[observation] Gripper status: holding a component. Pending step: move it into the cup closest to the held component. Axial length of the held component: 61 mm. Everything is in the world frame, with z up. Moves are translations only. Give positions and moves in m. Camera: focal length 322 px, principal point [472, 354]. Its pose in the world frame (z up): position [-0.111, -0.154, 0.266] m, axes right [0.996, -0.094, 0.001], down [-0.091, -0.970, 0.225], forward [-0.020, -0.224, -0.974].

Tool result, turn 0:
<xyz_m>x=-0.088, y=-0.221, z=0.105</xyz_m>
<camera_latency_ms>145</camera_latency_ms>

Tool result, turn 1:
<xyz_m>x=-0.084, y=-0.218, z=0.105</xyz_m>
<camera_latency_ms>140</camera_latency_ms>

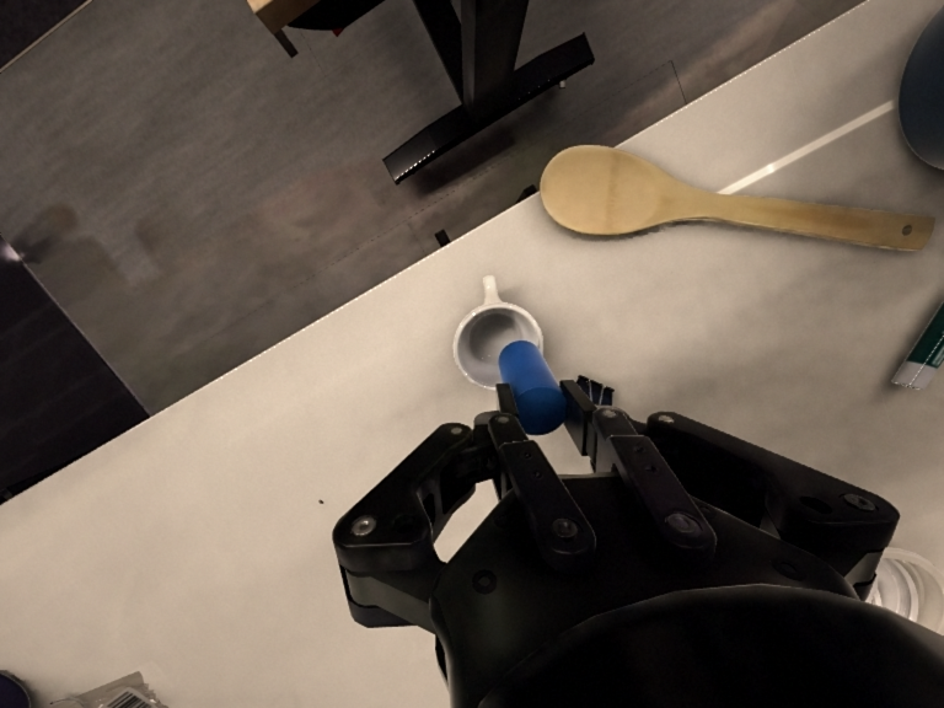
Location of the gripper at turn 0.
x=-0.088, y=-0.221, z=0.105
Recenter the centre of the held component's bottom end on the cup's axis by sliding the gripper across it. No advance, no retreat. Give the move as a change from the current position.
x=-0.013, y=0.007, z=0.000
